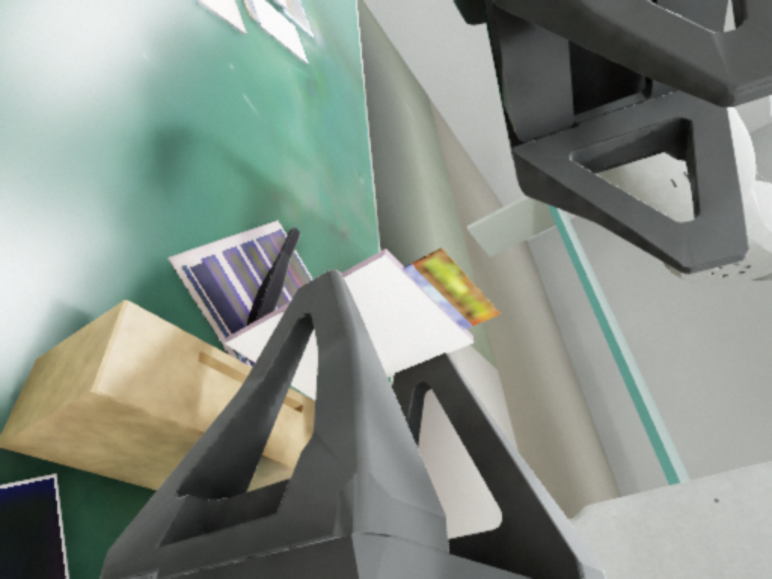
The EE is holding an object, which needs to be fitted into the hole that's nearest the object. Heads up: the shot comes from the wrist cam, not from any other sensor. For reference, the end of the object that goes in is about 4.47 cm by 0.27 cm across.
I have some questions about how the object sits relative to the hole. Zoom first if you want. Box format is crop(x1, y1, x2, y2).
crop(160, 189, 550, 579)
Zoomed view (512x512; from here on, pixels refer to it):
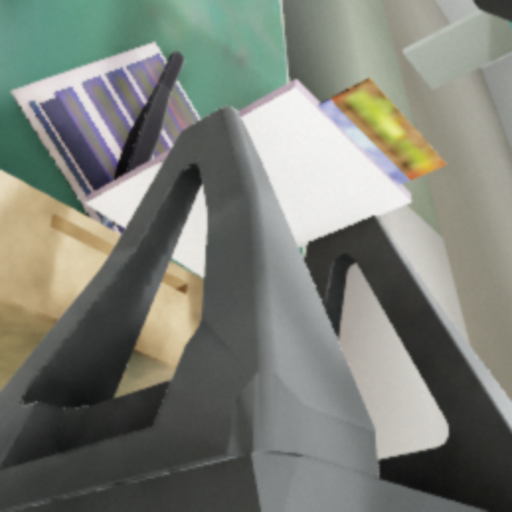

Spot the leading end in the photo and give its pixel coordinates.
(154, 242)

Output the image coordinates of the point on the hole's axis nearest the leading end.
(138, 251)

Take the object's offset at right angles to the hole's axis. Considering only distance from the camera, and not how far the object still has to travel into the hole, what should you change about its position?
Move it closer to the camera

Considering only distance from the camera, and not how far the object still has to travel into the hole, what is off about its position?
It is too far from the camera

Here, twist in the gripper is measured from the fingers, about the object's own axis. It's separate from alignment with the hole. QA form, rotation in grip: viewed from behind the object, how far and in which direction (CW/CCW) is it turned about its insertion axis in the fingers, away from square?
5° CW

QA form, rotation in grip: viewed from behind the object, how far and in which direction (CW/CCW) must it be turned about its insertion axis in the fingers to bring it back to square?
5° CCW

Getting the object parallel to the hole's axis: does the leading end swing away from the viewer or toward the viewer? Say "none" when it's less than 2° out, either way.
toward

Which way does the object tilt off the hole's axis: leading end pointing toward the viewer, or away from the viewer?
away

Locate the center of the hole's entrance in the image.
(125, 257)

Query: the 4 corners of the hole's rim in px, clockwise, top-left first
(53, 212), (187, 282), (186, 295), (50, 226)

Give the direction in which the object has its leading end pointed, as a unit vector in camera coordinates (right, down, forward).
[-0.80, 0.40, 0.45]

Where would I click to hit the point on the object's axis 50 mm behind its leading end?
(309, 170)

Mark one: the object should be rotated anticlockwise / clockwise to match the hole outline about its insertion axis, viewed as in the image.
anticlockwise

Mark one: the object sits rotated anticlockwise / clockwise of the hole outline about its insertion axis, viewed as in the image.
clockwise

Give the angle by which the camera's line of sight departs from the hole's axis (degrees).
48°

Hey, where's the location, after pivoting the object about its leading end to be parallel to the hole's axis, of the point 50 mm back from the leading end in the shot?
(313, 167)

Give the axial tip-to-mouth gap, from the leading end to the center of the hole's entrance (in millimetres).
4.8 mm
